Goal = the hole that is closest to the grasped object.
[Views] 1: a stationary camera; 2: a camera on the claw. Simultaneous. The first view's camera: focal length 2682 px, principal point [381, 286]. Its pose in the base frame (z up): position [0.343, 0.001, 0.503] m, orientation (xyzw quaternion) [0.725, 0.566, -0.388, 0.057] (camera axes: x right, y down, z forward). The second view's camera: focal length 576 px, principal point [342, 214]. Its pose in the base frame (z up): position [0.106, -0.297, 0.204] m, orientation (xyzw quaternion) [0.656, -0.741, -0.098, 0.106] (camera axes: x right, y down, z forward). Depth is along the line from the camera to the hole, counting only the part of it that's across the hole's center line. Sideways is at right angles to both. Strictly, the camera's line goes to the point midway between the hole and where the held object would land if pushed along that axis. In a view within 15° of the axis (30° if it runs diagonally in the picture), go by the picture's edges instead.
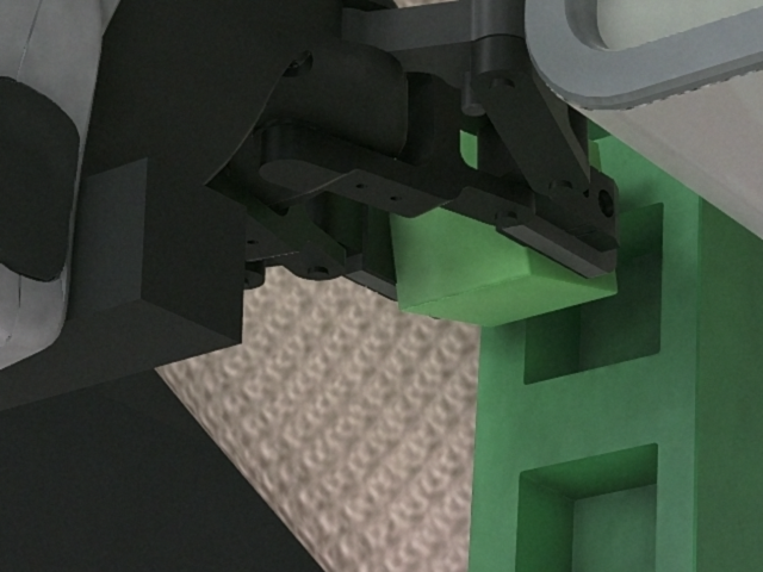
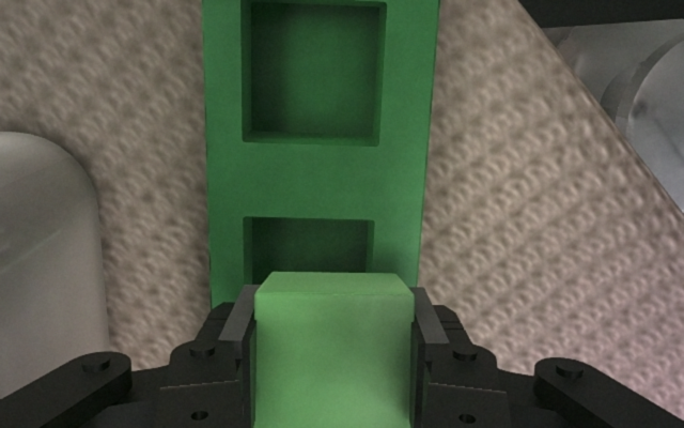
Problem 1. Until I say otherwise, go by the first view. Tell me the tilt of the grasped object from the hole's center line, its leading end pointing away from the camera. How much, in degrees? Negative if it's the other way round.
10
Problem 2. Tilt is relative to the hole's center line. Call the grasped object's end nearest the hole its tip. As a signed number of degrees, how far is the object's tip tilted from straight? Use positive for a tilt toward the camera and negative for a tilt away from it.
-10°
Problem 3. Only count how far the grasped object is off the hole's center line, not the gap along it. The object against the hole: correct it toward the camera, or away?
toward the camera
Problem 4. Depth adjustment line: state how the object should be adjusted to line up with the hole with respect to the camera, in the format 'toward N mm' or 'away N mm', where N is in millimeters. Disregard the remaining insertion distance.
toward 14.2 mm
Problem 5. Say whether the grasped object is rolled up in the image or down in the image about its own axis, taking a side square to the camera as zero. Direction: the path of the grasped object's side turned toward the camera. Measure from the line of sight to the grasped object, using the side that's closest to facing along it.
Up
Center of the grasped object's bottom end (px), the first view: [544, 235]
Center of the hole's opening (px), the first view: [593, 294]
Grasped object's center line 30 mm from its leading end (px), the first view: [468, 218]
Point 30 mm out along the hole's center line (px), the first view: [515, 245]
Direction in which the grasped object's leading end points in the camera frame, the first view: [0.61, 0.11, 0.79]
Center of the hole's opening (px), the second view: [307, 279]
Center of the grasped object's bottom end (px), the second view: [333, 334]
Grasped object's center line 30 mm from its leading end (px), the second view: [333, 364]
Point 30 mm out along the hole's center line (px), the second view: [304, 327]
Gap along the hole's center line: 9.1 mm
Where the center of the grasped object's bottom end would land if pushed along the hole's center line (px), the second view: [332, 320]
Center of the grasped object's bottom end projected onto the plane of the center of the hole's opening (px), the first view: [567, 250]
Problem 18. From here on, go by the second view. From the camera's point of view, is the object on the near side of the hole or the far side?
The far side.
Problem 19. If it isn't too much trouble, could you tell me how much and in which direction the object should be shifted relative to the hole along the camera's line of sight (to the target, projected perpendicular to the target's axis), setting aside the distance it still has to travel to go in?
13.1 mm toward the camera
